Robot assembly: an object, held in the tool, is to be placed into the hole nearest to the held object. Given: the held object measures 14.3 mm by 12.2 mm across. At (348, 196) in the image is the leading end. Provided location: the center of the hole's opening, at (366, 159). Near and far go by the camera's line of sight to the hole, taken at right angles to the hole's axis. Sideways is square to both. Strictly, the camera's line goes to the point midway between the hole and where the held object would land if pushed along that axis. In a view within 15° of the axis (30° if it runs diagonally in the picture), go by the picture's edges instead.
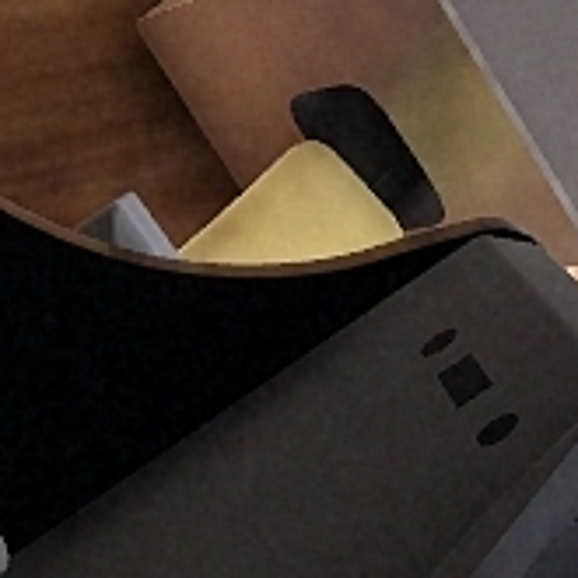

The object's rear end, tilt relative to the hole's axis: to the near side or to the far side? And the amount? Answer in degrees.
1° to the far side

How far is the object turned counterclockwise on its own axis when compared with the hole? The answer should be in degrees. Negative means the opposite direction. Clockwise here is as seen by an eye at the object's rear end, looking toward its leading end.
20

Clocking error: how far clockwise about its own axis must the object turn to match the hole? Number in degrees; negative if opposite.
20

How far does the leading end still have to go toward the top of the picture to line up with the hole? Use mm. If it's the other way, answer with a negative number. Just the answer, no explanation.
1.5

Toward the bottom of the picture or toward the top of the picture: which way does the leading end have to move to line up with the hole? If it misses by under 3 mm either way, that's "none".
none

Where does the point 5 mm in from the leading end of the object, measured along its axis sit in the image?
(314, 227)

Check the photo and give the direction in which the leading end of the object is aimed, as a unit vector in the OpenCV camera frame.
[0.67, -0.56, 0.48]

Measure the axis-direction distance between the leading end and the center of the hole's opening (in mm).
3.8

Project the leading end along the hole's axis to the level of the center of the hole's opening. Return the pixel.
(374, 174)

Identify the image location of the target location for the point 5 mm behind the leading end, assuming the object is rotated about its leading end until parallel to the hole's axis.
(314, 227)
